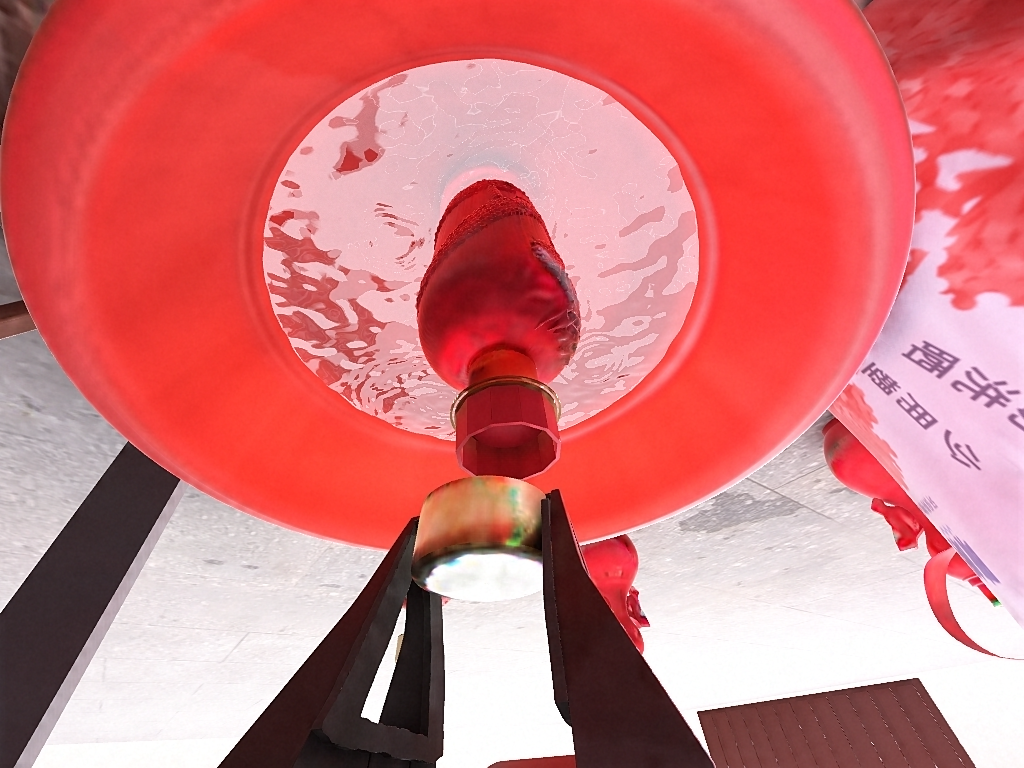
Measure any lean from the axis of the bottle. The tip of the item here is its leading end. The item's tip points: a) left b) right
b
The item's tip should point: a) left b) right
a
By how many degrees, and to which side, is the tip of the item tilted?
1.7° to the right
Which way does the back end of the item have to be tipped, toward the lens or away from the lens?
Away from the lens
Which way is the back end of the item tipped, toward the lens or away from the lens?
Toward the lens
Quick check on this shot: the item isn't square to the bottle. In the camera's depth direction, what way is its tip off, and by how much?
Away from the camera, 2.9°
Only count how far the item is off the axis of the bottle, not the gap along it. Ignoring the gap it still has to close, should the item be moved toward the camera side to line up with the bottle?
Yes
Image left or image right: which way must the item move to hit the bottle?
Image right
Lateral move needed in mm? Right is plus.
9.2 mm
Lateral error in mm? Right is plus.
-9.2 mm
